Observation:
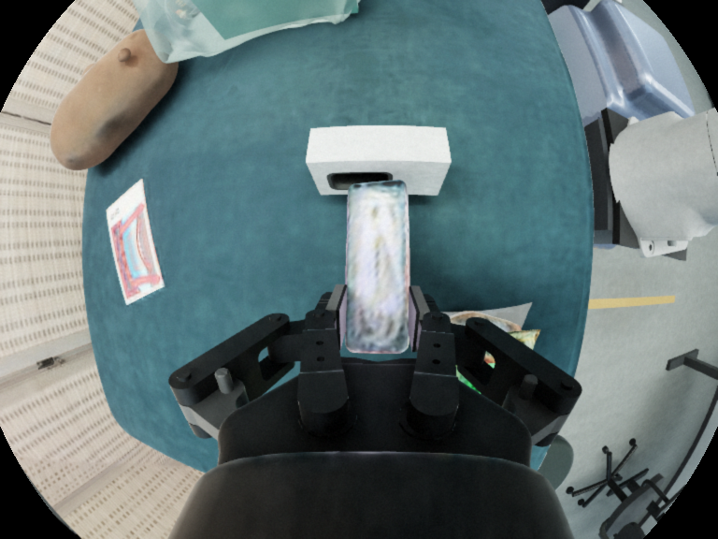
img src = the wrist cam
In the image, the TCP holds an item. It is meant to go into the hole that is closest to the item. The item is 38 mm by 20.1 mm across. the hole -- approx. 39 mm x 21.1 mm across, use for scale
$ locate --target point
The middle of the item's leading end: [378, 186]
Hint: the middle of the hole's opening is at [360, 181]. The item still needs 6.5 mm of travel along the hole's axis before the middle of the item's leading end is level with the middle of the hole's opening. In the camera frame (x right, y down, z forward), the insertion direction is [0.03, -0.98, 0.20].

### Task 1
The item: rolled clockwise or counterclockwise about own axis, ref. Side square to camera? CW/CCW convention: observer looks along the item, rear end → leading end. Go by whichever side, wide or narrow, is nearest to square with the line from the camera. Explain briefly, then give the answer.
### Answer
Across its leading end, its midline runs from [352, 189] to [404, 183]
Square to the camera, that would run from [351, 186] to [404, 186]
So it's rolled about 11° counterclockwise
=> Counterclockwise
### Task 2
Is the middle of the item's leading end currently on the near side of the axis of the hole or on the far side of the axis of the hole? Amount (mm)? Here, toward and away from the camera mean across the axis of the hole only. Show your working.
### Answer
Leading end at [378, 186], hole at [360, 181]
Gap along the axis ≈ 6.5 mm
Pushed straight in, it lands at [378, 178]
Its miss has a component of 3.6 px to the near side
Scale that way ≈ 0.75 px/mm
Offset = 3.6 / 0.75 = 4.8 mm
=> 4.8 mm to the near side
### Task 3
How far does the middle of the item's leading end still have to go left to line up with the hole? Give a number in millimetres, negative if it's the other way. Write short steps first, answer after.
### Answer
Leading end at [378, 186], hole at [360, 181]
Gap along the axis ≈ 6.5 mm
Pushed straight in, it lands at [378, 178]
Its miss has a component of 17.9 px right
Scale that way ≈ 1.48 px/mm
Offset = 17.9 / 1.48 = 12.1 mm
=> 12.1
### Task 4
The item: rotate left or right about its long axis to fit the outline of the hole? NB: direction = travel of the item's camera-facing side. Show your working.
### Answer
Across its leading end, its midline runs from [352, 189] to [404, 183]
Matched to the hole, that would run from [351, 186] to [404, 186]
So it's rolled about 11° left
=> Right
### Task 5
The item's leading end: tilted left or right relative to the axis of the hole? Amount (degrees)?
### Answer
1° left
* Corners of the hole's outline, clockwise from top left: [329, 174], [388, 173], [388, 188], [334, 189]
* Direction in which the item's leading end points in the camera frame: [0.02, -0.98, 0.22]
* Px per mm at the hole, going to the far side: 0.7
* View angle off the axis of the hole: 60°
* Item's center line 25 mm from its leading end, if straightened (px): [377, 221]
